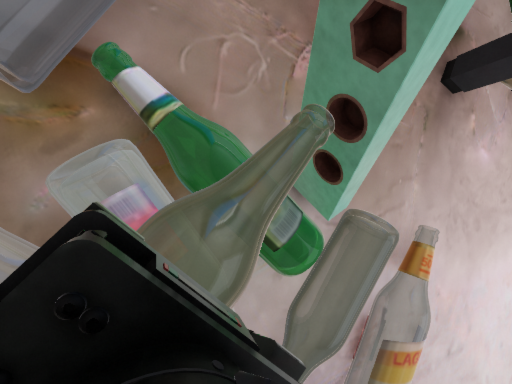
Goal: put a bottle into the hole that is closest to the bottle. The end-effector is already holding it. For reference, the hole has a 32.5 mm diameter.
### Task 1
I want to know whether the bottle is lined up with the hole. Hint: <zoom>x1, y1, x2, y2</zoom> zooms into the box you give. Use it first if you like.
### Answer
<zoom>150, 20, 360, 230</zoom>
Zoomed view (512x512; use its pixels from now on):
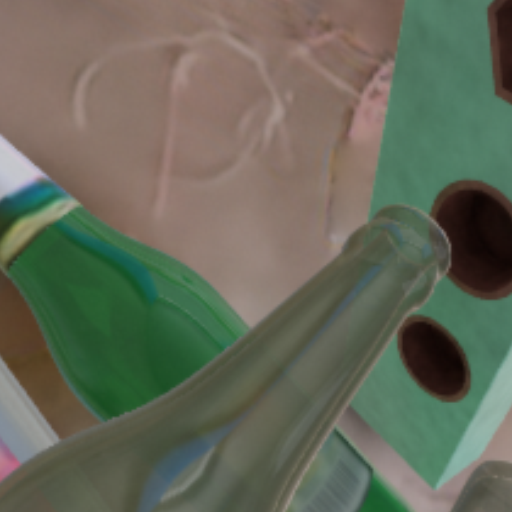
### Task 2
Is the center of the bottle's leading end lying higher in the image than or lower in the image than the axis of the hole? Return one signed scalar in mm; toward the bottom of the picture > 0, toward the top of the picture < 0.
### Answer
-10.1
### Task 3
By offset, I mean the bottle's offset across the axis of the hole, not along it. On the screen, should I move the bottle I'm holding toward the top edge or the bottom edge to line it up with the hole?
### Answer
bottom
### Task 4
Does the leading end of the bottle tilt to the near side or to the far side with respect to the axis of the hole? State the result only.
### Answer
near side
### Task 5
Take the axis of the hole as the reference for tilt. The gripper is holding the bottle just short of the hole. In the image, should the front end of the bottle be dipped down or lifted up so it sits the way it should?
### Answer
down
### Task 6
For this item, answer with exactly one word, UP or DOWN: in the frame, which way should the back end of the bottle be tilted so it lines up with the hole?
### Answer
UP
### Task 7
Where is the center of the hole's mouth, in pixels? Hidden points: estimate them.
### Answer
x=475, y=242
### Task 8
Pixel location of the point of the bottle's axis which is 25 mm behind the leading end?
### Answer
x=363, y=296
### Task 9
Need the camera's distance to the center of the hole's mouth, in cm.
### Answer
20.0 cm
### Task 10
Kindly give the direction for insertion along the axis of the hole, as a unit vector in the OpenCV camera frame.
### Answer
[0.81, -0.50, 0.31]
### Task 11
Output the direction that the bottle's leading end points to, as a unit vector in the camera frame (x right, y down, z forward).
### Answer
[0.65, -0.73, 0.20]
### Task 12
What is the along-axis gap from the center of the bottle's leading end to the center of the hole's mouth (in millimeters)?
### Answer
17.7 mm
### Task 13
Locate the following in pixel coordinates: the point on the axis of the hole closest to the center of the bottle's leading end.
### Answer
x=433, y=267
